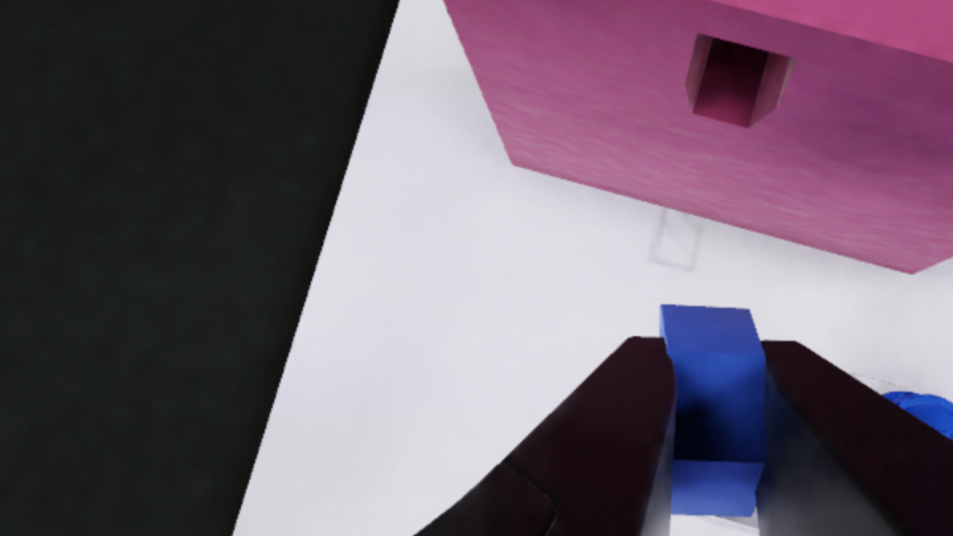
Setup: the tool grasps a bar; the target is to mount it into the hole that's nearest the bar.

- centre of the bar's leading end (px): (705, 303)
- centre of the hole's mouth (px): (733, 88)
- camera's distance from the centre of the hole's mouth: 11.7 cm
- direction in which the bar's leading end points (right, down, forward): [0.02, -0.98, 0.19]
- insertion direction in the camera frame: [0.28, -0.95, 0.14]
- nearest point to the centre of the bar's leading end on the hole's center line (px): (677, 292)
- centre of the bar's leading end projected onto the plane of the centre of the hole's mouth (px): (759, 102)
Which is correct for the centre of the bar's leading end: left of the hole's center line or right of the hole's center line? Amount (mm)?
right, 3.1 mm
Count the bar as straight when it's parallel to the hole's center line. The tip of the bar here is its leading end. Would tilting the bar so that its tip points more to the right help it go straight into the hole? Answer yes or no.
yes
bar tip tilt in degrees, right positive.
-15
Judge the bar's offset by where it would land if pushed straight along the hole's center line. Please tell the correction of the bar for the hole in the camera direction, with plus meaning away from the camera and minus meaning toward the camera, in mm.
-2.7 mm
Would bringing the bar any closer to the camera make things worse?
No
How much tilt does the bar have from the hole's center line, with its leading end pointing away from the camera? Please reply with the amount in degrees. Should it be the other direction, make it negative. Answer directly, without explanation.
1
